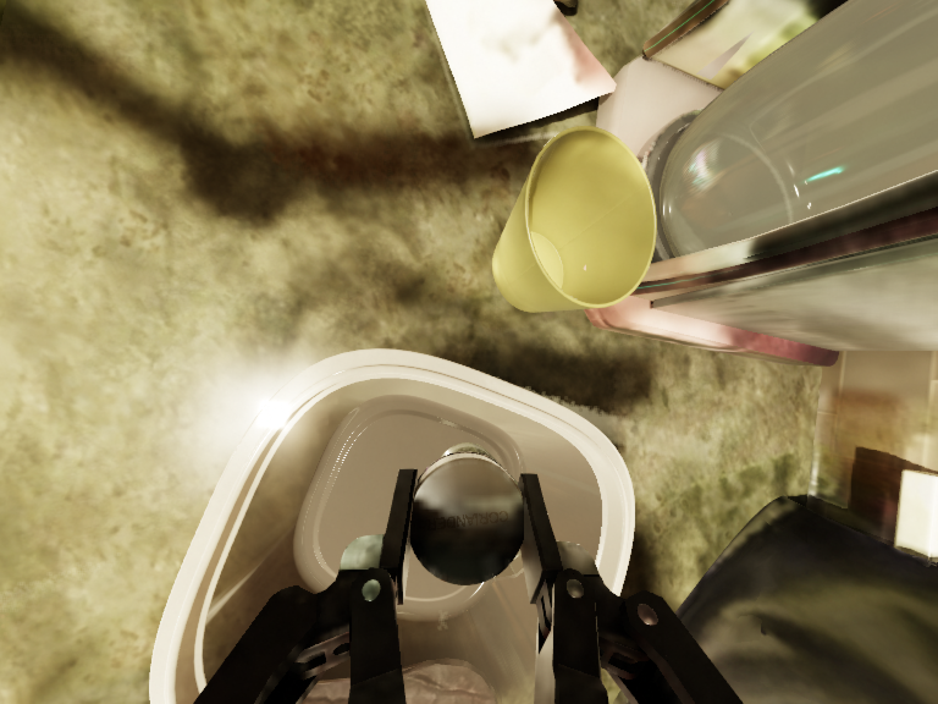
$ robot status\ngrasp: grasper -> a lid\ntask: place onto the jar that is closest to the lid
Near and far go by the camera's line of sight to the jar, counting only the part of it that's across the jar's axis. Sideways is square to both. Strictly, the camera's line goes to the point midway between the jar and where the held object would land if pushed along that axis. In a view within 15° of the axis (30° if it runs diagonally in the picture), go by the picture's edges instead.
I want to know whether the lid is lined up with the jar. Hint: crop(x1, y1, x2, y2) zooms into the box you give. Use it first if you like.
crop(310, 310, 590, 590)
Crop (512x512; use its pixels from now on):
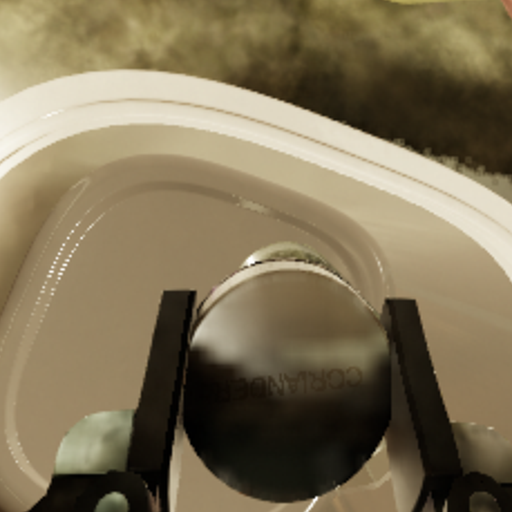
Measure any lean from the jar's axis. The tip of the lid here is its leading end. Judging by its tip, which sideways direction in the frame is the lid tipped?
Right
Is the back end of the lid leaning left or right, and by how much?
Left, 3°
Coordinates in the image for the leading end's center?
(283, 362)
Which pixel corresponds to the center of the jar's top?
(355, 415)
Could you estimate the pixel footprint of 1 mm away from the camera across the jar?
3.9
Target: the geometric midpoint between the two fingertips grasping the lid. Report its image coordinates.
(284, 317)
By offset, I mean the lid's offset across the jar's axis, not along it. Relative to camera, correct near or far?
Far
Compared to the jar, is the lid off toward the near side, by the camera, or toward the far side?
Toward the near side, 25.0 mm.
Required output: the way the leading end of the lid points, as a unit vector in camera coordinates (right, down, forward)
[-0.08, 0.17, 0.98]
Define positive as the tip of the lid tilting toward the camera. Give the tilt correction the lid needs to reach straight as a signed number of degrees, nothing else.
12
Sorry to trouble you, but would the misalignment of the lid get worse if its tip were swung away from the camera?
Yes
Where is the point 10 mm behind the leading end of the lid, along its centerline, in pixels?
(286, 376)
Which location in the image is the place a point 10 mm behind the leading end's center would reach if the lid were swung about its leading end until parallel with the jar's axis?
(293, 384)
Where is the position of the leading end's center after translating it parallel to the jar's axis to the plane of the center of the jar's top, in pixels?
(276, 347)
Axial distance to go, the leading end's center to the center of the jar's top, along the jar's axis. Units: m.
0.0076 m
